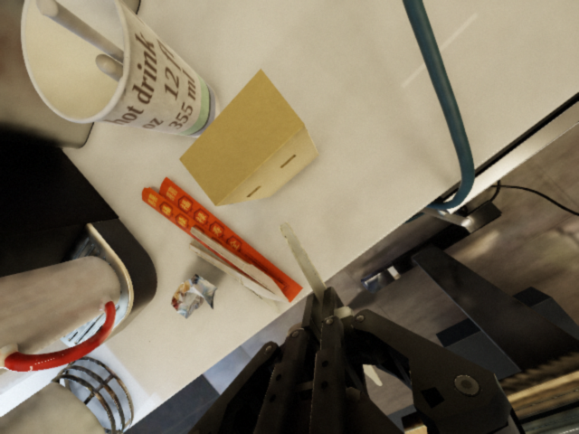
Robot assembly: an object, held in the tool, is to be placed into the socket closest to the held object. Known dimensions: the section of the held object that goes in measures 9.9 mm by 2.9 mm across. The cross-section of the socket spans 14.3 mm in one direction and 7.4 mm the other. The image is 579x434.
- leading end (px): (282, 224)
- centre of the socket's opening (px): (253, 191)
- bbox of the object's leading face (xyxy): [277, 221, 287, 227]
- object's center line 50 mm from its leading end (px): (313, 277)
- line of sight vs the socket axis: 77°
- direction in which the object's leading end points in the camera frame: [-0.50, -0.87, 0.01]
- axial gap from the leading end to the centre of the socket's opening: 34.1 mm
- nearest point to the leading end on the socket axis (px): (280, 225)
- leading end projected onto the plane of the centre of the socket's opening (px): (256, 190)
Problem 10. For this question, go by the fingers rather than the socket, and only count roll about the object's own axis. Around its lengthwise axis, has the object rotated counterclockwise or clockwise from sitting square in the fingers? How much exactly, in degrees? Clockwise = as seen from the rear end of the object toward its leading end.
Can't tell exactly from this view: somewhere between 2° clockwise and 36° counterclockwise. I'd look again from closer, or from another side.
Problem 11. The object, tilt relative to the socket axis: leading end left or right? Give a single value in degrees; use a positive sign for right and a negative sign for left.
8
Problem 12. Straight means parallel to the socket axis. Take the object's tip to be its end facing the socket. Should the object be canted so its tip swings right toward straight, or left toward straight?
Left
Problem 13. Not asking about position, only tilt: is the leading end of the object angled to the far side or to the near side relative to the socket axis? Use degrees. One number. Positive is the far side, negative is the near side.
0
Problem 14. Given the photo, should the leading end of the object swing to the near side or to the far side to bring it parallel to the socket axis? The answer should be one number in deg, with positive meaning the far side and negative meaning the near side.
0
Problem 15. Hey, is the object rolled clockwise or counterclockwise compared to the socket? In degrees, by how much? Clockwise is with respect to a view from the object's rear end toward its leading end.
Unclear from this view: somewhere between 11° clockwise and 28° counterclockwise. I'd look again from closer, or from another side.
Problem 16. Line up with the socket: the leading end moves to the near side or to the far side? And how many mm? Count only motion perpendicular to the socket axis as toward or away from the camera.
Can't tell exactly from this view: probably between 9.0 mm to the near side and 6.0 mm to the far side. A closer look or another angle would help.
